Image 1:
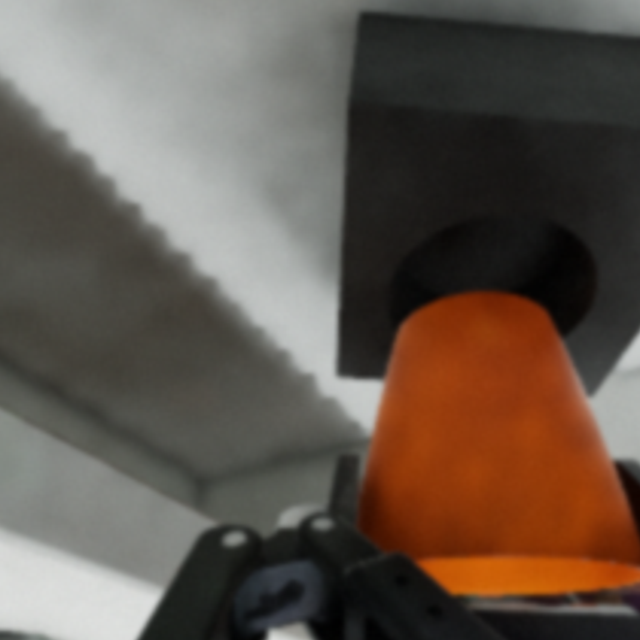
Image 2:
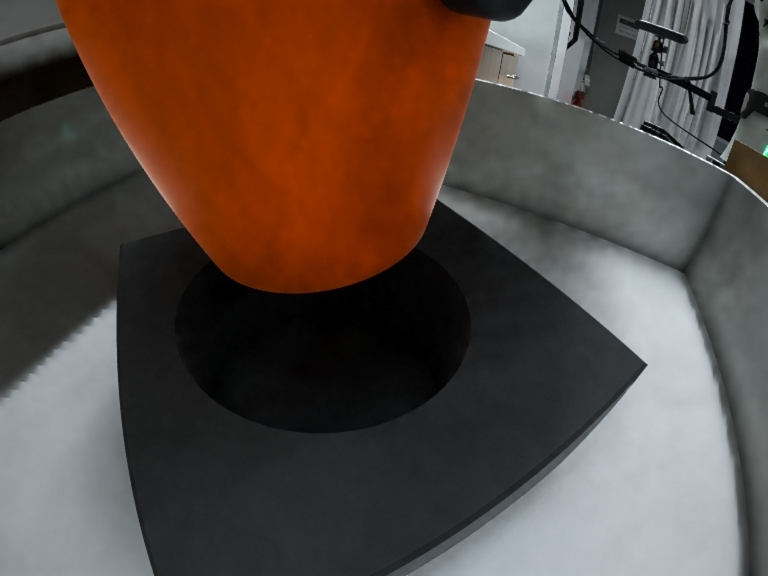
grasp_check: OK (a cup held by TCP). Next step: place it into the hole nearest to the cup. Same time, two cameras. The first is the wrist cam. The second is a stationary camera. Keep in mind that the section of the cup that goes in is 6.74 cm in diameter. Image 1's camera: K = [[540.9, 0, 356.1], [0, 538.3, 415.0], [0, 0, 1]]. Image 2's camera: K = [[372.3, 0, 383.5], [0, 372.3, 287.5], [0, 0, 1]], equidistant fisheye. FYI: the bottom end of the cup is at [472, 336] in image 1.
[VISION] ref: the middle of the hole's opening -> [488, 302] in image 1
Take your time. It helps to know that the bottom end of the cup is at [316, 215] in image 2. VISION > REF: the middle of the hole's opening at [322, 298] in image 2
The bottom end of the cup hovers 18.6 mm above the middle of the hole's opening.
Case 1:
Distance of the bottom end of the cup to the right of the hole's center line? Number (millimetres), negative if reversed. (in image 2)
-1.3

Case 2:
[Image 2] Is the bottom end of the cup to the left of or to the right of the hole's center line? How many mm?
Left, 1.3 mm

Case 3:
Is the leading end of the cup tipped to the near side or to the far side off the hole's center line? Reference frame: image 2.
Far side

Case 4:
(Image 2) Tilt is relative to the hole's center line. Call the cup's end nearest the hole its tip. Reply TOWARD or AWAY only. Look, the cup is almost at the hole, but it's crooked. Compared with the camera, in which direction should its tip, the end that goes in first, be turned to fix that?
TOWARD

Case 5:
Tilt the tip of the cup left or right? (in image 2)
Left

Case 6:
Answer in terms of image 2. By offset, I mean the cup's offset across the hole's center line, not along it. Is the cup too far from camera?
Yes
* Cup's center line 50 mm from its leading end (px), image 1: [483, 479]
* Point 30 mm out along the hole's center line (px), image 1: [495, 367]
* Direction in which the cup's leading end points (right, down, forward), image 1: [0.02, -0.91, 0.41]
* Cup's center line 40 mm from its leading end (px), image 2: [290, 38]
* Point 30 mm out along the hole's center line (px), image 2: [322, 182]
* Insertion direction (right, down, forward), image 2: [-0.10, 0.78, 0.62]
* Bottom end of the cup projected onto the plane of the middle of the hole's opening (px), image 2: [316, 279]
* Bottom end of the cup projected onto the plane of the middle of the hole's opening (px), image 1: [468, 297]
